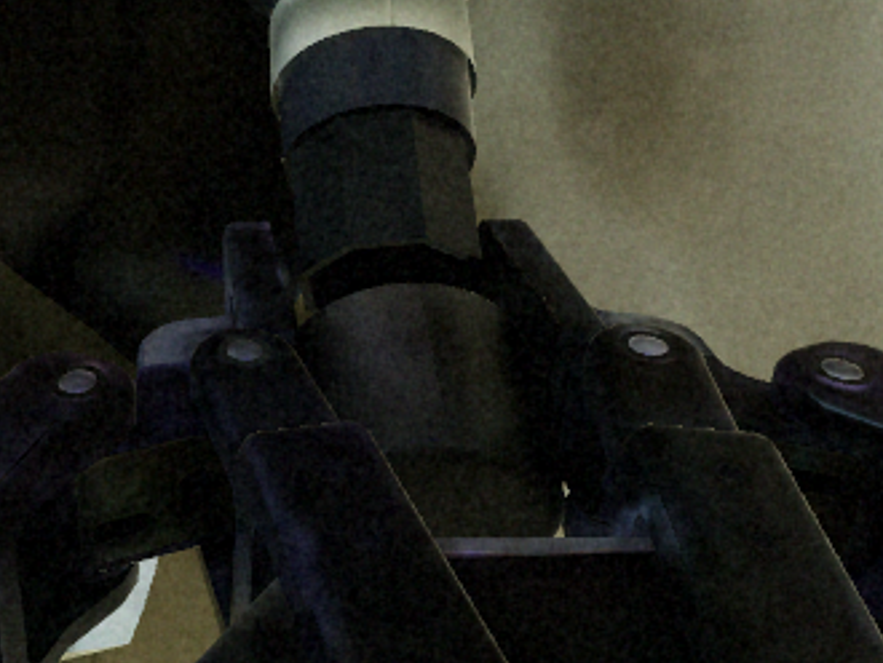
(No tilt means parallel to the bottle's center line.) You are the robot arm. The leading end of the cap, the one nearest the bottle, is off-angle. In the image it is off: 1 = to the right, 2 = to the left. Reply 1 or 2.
2
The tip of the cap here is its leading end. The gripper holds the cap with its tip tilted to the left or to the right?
The tip is tilted to the left.
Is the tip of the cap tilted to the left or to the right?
The tip is tilted to the left.
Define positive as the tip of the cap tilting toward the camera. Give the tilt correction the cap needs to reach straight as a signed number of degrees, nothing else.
15.0
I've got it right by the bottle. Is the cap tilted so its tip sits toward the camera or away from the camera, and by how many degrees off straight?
Tip away from the camera, 15.0°
